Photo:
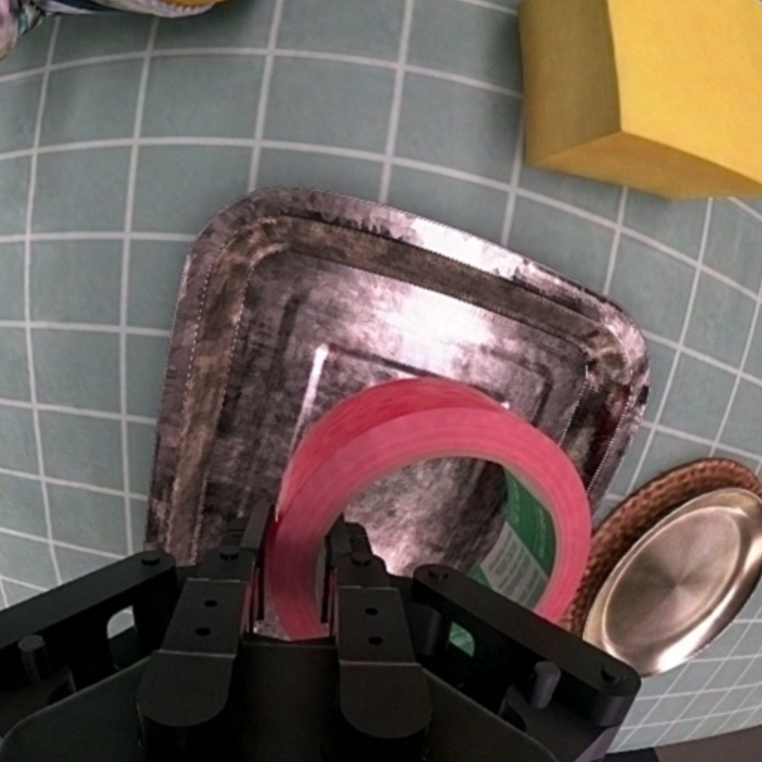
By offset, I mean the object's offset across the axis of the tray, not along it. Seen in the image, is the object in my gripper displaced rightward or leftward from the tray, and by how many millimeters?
Rightward, 21.7 mm
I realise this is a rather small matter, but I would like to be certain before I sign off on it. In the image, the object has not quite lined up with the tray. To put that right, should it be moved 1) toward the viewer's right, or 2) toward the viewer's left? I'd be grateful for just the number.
2
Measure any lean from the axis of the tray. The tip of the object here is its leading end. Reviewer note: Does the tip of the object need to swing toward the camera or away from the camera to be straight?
The tip needs to swing 4° toward the camera.
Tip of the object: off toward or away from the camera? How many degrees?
Away, 4°
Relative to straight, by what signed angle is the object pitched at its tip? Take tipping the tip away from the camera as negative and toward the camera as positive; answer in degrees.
-4°
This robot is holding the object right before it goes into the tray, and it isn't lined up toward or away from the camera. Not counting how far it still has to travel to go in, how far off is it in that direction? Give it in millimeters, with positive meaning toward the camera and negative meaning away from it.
+20.2 mm
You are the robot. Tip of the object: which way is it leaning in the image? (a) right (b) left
b
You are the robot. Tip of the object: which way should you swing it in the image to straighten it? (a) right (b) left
a
